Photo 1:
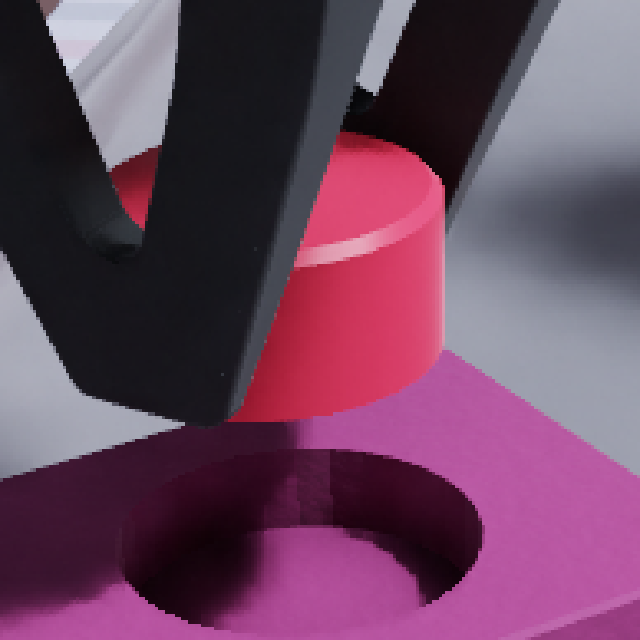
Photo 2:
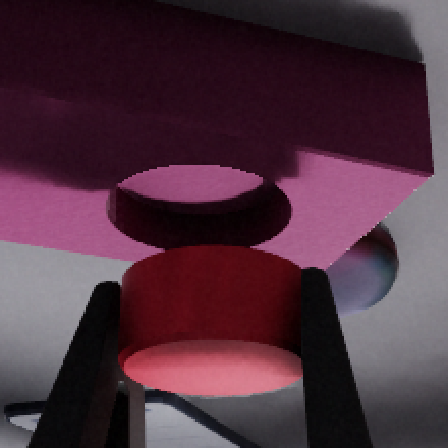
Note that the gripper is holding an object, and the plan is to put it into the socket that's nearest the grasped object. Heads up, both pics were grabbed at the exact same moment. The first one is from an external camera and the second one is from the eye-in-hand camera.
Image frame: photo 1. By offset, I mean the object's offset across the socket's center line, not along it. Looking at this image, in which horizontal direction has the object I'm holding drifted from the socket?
To the left.
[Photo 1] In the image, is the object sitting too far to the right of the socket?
No
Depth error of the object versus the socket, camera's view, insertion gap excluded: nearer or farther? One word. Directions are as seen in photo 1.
farther
